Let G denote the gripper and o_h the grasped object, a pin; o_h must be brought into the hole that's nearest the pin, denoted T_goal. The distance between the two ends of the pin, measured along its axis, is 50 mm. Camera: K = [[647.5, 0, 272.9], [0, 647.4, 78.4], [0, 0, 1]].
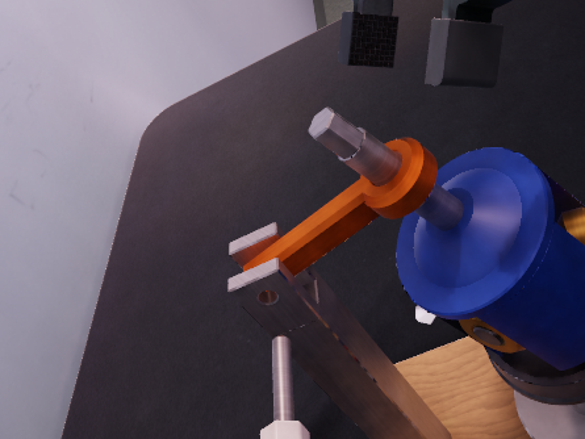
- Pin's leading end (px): [281, 339]
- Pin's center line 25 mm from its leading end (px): [284, 418]
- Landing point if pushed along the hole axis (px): [279, 300]

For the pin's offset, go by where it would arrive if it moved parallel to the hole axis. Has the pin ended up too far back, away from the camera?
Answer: Yes
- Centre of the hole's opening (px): [267, 297]
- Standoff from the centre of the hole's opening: 15.1 mm

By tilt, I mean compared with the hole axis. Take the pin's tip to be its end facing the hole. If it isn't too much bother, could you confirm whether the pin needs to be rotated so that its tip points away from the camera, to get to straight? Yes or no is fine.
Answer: Yes

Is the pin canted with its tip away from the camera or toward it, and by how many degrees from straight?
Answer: Tip toward the camera, 5.3°
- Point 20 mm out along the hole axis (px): [269, 349]
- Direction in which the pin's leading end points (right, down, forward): [-0.03, -0.61, 0.79]
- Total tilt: 5.3°
